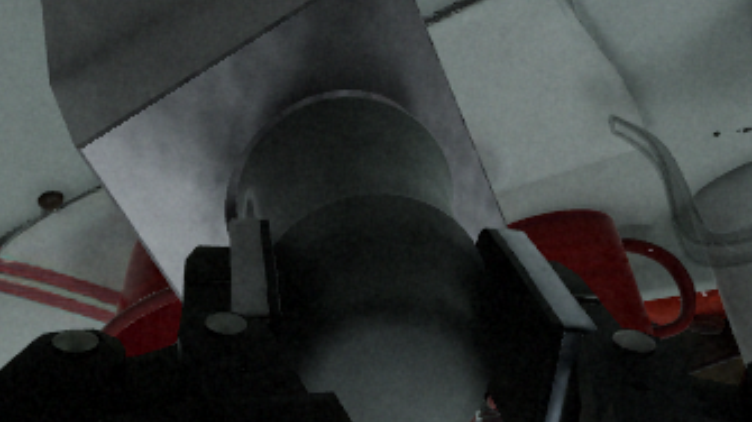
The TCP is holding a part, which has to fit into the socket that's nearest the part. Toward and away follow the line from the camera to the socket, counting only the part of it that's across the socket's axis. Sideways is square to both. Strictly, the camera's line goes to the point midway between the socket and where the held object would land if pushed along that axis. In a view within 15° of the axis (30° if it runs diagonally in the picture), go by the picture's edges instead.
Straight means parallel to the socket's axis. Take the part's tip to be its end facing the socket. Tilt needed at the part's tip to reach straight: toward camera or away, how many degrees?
Toward, 12.3°
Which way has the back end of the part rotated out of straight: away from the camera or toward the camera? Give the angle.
Toward the camera, 12.3°
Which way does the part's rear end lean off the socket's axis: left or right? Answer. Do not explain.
Left
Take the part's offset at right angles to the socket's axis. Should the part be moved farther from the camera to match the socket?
Yes
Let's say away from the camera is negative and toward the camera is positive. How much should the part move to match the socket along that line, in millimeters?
-3.9 mm
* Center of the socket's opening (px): (331, 196)
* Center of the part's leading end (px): (343, 198)
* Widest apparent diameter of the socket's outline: 224 px
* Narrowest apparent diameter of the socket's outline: 185 px
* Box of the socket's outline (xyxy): [225, 89, 433, 292]
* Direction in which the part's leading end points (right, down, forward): [0.01, -0.45, 0.89]
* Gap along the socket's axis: 9.1 mm
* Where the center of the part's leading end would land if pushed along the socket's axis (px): (327, 180)
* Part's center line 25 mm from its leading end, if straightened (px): (393, 254)
